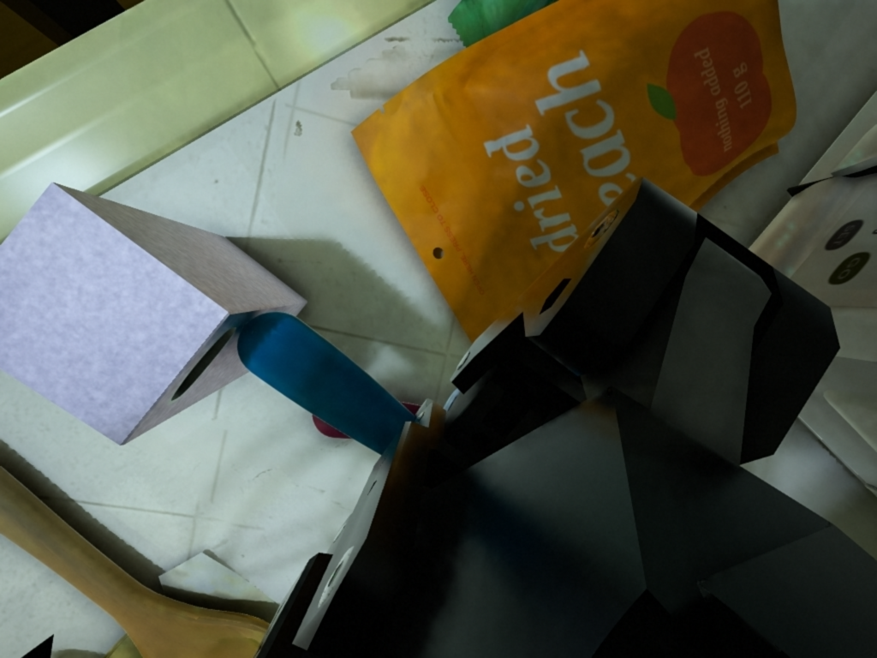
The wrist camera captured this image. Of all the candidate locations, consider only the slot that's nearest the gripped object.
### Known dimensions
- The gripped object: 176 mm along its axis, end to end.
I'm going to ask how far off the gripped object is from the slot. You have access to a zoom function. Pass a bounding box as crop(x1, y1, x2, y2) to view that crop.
crop(80, 150, 430, 500)
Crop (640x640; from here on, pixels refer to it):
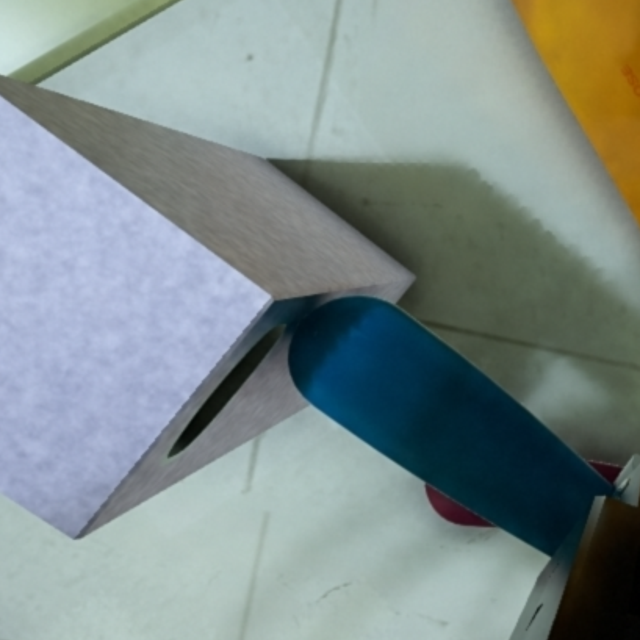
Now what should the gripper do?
Shift the gripped object 16.0 mm toward the bottom of the picture and 4.5 mm toward the viewer. Then slide it straight in.
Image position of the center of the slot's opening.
(226, 390)
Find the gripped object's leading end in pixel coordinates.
(303, 319)
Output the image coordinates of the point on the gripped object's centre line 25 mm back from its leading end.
(421, 406)
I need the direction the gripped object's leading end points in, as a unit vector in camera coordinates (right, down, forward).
[-0.76, -0.63, -0.18]
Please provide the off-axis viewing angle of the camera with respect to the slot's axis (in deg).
78 degrees
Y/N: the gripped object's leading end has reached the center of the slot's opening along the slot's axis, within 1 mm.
Yes
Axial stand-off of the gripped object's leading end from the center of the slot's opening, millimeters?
0.1 mm
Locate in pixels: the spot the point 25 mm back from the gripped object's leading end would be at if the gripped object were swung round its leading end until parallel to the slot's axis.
(421, 406)
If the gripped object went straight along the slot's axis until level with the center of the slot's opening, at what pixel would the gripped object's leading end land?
(302, 319)
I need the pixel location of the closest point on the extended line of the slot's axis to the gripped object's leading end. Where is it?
(227, 390)
